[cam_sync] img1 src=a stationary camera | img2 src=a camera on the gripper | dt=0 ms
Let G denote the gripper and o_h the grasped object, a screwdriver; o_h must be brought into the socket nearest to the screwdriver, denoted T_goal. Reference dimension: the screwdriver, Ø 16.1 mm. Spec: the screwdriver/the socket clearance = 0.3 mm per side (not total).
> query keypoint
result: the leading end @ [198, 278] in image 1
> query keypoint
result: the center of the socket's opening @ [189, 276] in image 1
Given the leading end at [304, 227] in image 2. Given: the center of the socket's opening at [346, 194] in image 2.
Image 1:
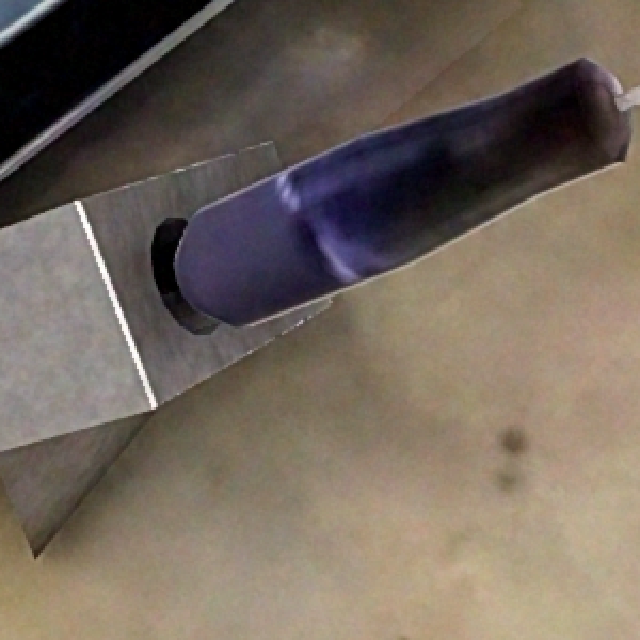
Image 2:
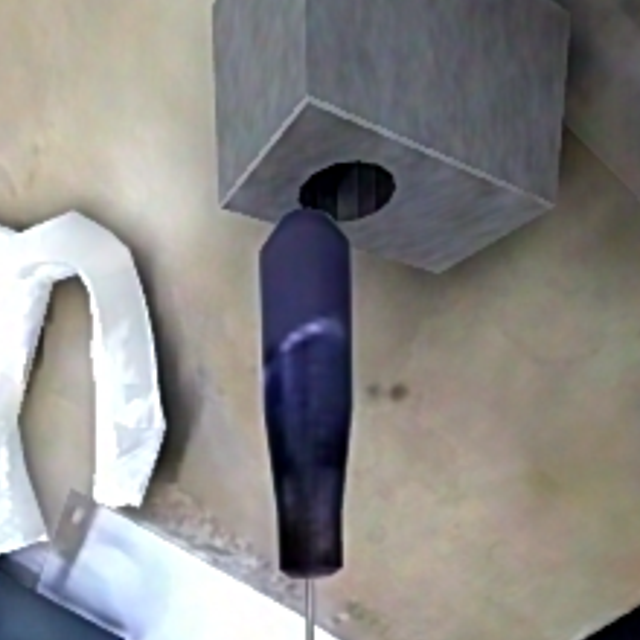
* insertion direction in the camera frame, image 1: [-0.84, 0.23, 0.49]
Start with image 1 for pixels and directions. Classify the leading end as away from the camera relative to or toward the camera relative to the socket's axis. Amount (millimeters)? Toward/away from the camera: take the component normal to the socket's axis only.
8.5 mm toward
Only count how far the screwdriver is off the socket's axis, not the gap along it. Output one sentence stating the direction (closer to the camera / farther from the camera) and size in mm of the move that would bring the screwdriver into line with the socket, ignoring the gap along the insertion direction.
Move it 8.5 mm farther from the camera.
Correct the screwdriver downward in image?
No
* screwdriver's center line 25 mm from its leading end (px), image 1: [361, 211]
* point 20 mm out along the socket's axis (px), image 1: [315, 234]
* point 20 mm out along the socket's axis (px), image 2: [345, 325]
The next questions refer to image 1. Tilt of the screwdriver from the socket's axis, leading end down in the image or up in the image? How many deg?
4 degrees down
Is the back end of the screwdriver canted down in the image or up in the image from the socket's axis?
up
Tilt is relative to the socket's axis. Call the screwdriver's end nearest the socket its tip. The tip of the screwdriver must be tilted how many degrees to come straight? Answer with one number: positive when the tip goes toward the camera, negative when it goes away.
+2°
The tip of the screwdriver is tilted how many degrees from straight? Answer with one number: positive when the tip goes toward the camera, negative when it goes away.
-2°
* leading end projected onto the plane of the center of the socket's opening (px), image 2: [304, 180]
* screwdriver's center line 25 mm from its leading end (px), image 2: [306, 388]
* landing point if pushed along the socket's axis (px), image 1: [157, 292]
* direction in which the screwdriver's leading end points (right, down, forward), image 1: [-0.80, 0.27, 0.53]
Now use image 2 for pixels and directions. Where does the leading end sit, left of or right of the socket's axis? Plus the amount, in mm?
7.0 mm left
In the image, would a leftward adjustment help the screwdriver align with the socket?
No
